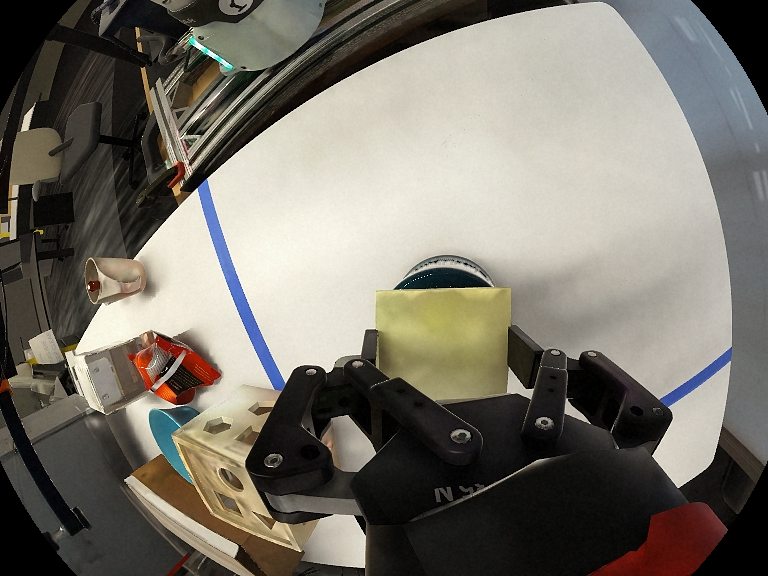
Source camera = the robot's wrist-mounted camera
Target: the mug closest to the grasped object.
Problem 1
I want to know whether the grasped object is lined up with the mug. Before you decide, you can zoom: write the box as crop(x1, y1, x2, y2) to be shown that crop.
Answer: crop(290, 180, 570, 460)
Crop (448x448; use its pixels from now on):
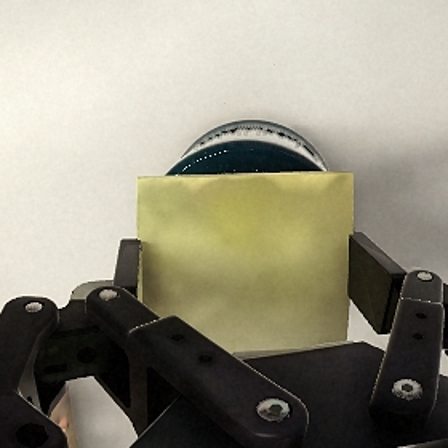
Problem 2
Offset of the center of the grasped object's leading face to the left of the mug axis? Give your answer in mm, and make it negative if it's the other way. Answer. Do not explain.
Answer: -0.3
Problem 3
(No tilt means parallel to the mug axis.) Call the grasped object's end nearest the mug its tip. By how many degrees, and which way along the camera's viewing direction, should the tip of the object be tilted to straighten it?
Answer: 12° toward the camera
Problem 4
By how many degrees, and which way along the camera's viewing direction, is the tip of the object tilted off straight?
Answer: 12° away from the camera
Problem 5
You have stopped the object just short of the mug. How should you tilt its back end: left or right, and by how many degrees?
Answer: Left, 11°
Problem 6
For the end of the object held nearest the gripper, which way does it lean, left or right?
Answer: right
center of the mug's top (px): (244, 254)
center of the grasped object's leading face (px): (241, 279)
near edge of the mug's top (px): (258, 145)
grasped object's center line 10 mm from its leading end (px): (246, 285)
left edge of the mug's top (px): (138, 239)
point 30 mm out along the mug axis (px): (240, 281)
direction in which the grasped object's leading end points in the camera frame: [0.03, 0.02, 1.00]
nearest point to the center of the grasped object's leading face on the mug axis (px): (240, 280)
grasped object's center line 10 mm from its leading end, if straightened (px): (239, 290)
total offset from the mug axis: 0.3 mm
